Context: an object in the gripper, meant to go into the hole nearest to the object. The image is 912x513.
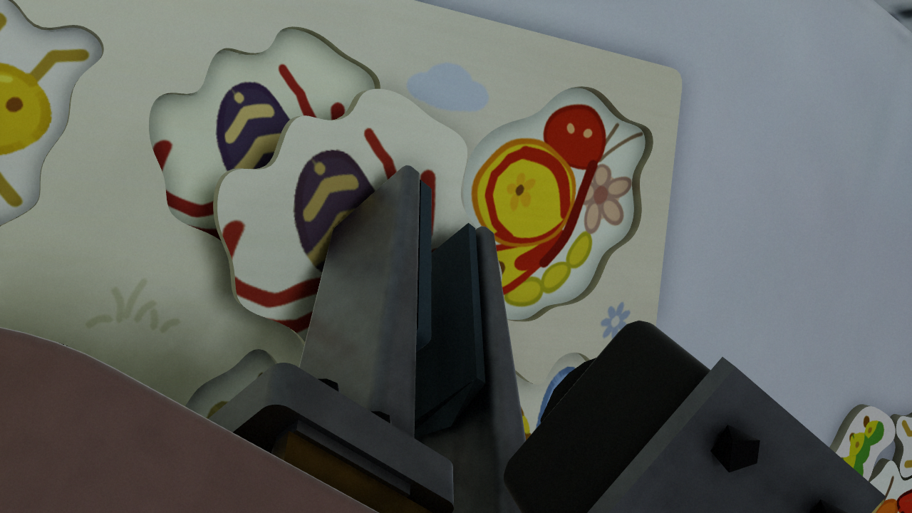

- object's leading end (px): [363, 250]
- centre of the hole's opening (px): [292, 172]
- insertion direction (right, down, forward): [-0.47, -0.08, 0.88]
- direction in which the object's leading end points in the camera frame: [-0.47, -0.11, 0.87]
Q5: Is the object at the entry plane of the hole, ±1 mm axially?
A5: no
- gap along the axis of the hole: 28.5 mm
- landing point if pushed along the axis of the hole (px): [318, 241]
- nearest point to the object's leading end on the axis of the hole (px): [335, 171]
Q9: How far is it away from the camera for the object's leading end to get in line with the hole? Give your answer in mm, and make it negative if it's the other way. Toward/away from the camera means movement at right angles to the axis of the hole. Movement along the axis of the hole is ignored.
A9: -7.7
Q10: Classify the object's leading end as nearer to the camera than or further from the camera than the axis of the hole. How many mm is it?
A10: 7.7 mm further
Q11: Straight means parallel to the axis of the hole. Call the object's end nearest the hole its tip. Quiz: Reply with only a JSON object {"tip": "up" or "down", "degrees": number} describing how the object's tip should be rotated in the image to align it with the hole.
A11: {"tip": "down", "degrees": 2.0}
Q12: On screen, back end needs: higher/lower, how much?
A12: Higher, 2.0°
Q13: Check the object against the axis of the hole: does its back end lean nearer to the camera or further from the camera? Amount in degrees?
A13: 0.4 deg further
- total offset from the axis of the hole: 17.5 mm
